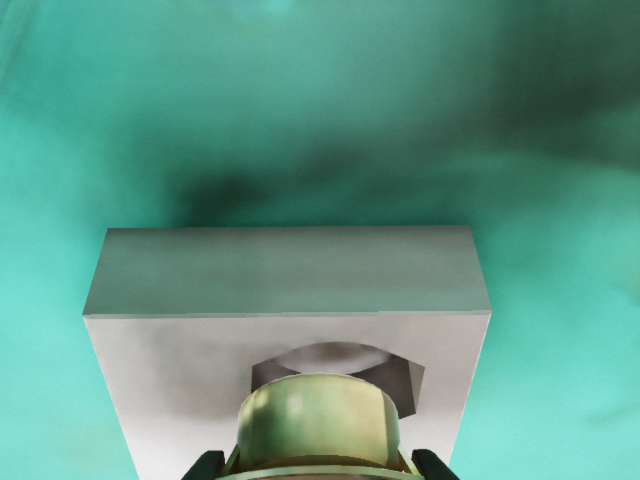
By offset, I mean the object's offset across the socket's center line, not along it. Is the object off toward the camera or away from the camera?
toward the camera
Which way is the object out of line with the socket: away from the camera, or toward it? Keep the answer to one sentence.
It is out of line toward the camera.
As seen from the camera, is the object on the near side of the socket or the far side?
near
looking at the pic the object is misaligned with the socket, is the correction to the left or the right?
to the right
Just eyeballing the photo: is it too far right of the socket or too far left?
It's too far left.
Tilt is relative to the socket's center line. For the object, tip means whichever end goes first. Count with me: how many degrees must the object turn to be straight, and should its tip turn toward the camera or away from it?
5 degrees, away from the camera.
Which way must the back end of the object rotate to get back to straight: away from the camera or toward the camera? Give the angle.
Toward the camera, 5°
